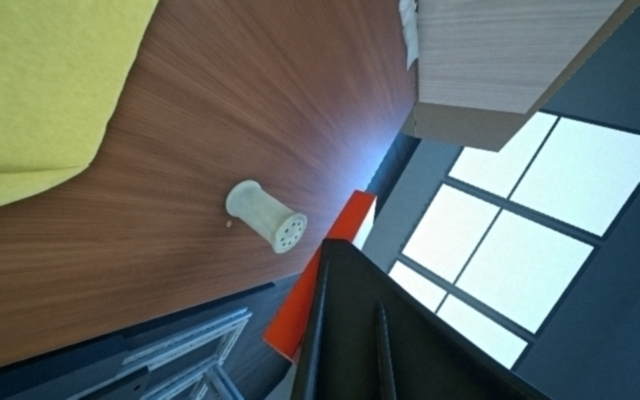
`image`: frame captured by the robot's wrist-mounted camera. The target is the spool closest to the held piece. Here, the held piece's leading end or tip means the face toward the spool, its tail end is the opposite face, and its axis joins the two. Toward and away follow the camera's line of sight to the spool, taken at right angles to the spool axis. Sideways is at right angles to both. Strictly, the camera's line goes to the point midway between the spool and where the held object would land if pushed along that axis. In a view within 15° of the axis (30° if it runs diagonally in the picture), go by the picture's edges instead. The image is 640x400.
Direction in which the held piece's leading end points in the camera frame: [-0.87, -0.29, 0.40]
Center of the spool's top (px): (291, 234)
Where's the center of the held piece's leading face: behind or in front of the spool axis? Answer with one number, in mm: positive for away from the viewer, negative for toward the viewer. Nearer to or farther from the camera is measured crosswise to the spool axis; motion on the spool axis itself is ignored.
-11.3
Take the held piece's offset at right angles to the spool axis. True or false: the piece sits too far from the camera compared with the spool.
False
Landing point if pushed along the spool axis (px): (283, 230)
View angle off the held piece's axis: 73 degrees
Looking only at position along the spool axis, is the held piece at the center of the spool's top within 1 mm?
No
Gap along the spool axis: 29.1 mm
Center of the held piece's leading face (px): (322, 259)
